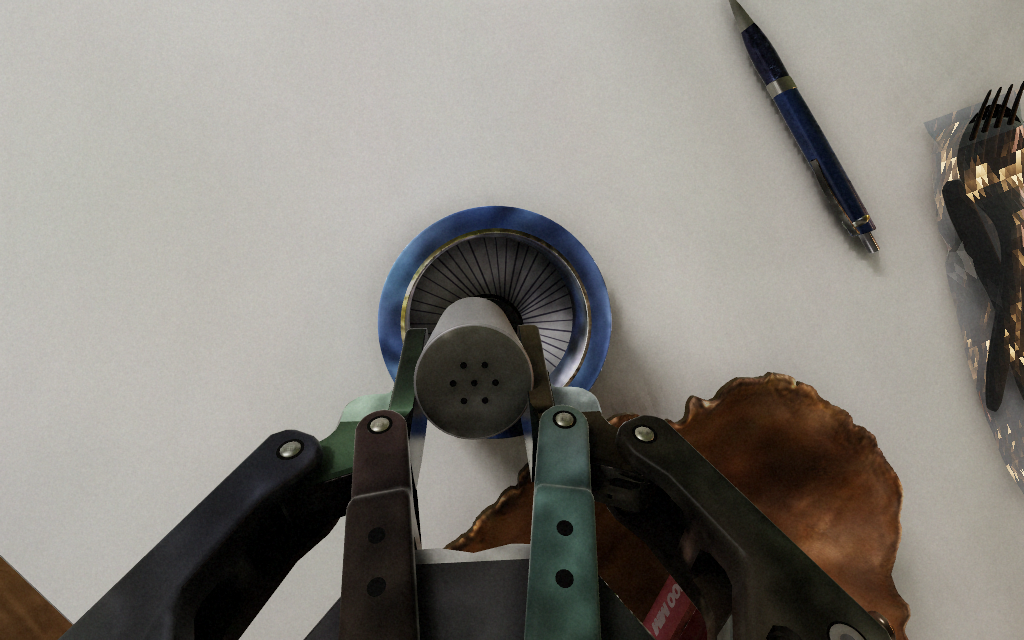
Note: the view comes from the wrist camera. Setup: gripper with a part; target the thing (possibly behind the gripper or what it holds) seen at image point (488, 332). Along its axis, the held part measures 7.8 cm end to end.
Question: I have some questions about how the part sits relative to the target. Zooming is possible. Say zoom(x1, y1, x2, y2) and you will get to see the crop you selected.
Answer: zoom(390, 250, 560, 420)
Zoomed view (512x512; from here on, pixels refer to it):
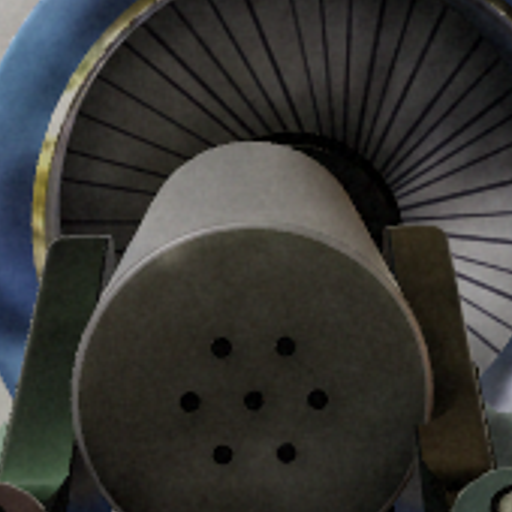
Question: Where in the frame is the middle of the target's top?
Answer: (297,249)
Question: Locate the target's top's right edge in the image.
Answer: (399,247)
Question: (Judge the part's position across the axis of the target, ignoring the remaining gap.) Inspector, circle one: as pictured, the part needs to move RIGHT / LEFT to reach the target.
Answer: Right
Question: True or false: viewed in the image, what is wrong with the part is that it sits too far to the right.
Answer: False
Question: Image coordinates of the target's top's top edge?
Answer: (296,145)
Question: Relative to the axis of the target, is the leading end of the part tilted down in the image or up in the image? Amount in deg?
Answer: 2.0° up
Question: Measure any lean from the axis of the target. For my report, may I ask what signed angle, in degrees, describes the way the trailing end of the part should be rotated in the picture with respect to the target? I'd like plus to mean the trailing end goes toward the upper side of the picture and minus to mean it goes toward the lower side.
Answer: +2.0°
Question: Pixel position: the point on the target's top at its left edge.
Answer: (192,251)
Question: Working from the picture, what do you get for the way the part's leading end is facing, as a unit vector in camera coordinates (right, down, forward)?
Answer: [-0.08, -0.14, 0.99]
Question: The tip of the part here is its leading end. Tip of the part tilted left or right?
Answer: Right
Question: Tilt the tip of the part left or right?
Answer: Left
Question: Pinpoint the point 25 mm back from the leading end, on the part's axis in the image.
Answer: (252,284)
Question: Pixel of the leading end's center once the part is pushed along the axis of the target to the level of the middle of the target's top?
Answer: (251,249)
